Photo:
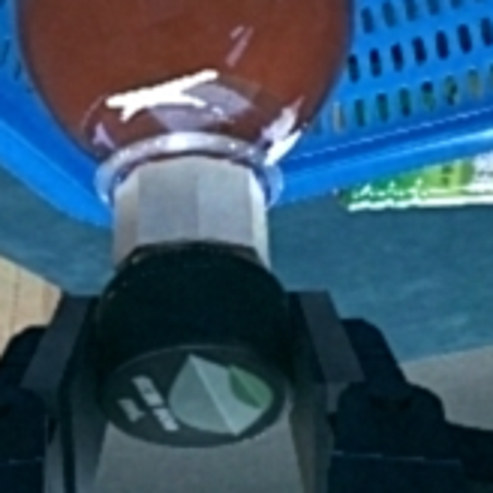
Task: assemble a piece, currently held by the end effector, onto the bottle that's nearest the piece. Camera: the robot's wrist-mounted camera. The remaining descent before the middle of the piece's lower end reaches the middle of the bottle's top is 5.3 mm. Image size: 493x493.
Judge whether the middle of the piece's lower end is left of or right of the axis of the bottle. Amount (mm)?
Right, 0.1 mm
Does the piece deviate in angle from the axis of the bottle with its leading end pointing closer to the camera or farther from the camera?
Farther
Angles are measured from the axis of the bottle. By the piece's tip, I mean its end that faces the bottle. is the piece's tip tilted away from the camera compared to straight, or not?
yes
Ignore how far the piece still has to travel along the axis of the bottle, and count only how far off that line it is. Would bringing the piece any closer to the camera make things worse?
No
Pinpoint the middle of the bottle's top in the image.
(191, 270)
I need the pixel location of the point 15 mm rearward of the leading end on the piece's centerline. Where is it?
(195, 390)
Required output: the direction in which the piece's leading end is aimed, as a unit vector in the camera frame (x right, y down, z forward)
[-0.01, -0.68, 0.74]
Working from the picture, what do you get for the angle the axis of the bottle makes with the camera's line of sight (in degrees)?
66 degrees
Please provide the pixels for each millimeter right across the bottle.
6.2
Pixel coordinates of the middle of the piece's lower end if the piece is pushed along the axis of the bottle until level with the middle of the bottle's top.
(192, 278)
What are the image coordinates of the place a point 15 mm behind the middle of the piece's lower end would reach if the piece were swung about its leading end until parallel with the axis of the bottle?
(195, 402)
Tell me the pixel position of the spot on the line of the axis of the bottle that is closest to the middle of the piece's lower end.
(192, 301)
